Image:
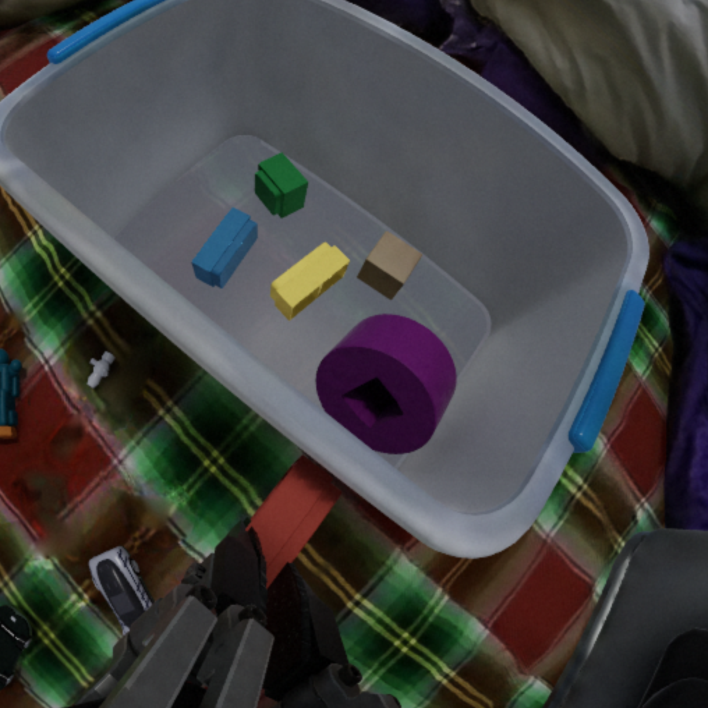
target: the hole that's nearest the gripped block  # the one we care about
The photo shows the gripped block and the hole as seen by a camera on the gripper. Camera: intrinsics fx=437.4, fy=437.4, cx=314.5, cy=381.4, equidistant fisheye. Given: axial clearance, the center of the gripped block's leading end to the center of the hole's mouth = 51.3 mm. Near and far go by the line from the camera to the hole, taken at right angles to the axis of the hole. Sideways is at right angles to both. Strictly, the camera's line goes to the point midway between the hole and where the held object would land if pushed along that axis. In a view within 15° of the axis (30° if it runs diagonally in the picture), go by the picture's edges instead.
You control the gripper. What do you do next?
Tilt the gripped block's tail end 19° closer to the camera, pivoting on its leading end. Roll it 15° clockwise, as seen from its tail end. Shift the gripped block 7.8 mm farther from the camera. Then push it straight in.
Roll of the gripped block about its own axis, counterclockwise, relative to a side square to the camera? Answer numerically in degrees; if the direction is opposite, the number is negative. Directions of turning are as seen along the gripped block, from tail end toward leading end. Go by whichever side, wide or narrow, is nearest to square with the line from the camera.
-6
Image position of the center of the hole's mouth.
[372, 404]
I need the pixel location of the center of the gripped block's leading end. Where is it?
[317, 475]
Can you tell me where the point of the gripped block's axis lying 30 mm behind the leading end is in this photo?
[267, 542]
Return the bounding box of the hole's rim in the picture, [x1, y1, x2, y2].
[340, 376, 406, 428]
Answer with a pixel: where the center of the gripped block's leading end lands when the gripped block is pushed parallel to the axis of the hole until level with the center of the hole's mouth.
[379, 393]
